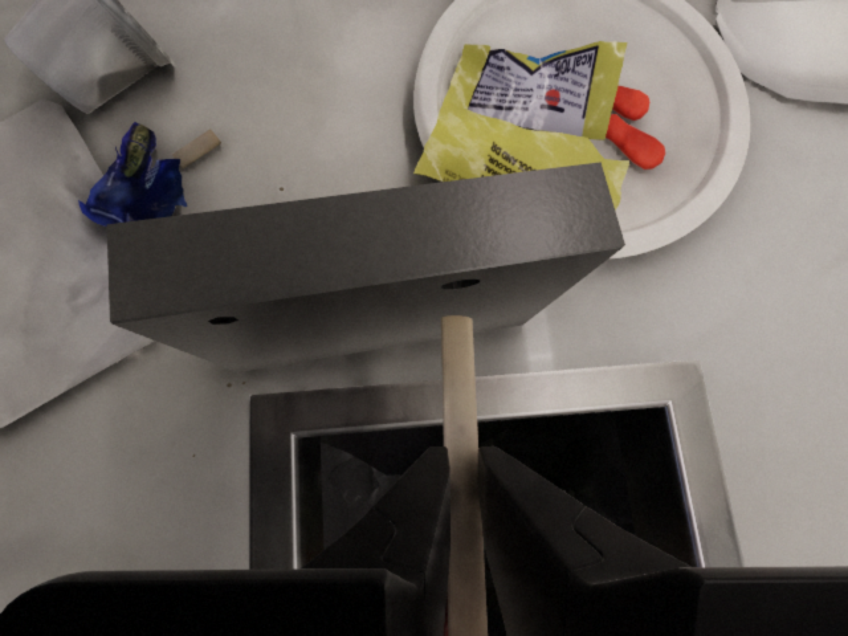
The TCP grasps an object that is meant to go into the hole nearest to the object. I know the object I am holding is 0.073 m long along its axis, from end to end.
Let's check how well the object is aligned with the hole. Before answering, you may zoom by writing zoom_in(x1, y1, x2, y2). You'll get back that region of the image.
zoom_in(320, 240, 530, 450)
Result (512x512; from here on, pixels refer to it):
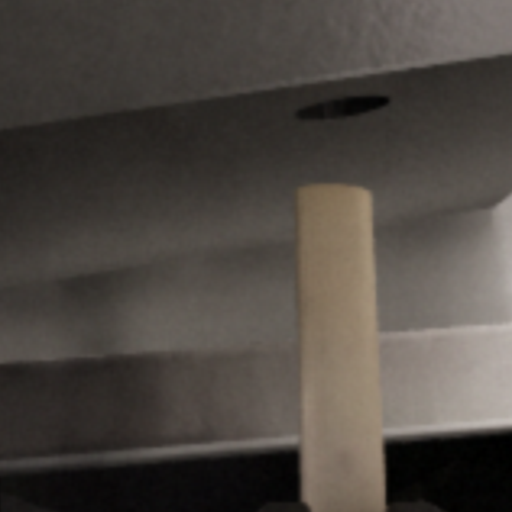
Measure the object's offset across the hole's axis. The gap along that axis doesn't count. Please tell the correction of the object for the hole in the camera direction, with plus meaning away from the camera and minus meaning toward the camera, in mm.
-3.8 mm
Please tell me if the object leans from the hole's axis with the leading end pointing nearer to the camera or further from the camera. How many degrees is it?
further, 10°
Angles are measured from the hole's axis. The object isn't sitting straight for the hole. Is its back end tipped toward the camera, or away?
Toward
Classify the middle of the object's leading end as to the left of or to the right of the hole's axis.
left
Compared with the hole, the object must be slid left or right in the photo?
Right
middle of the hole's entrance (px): [342, 108]
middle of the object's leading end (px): [332, 192]
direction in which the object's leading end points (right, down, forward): [-0.01, -0.93, 0.36]
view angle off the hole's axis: 74°
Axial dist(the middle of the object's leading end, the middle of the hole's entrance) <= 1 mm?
no
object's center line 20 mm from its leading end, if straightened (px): [369, 377]
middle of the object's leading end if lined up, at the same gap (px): [357, 180]
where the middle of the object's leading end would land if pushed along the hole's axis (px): [318, 122]
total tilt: 13°
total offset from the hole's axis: 4.7 mm
